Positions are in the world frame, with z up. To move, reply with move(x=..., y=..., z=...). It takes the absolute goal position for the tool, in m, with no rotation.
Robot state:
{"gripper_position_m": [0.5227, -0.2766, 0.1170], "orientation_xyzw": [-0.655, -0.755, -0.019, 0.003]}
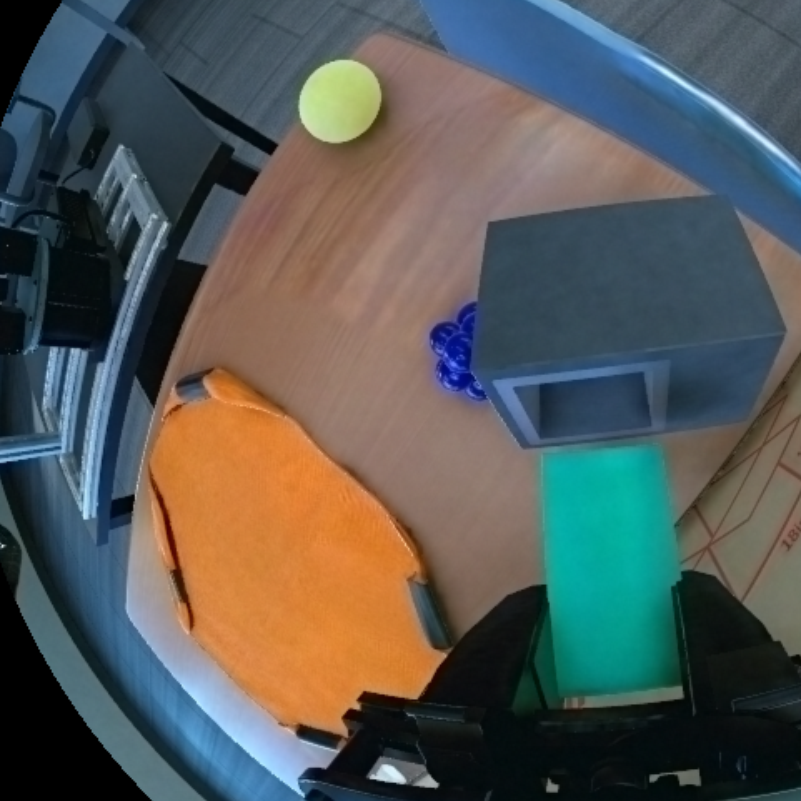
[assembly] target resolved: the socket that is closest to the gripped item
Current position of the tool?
[0.5227, -0.2766, 0.1170]
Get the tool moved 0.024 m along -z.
move(x=0.5227, y=-0.2766, z=0.0930)
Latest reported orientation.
[-0.655, -0.755, -0.019, 0.003]
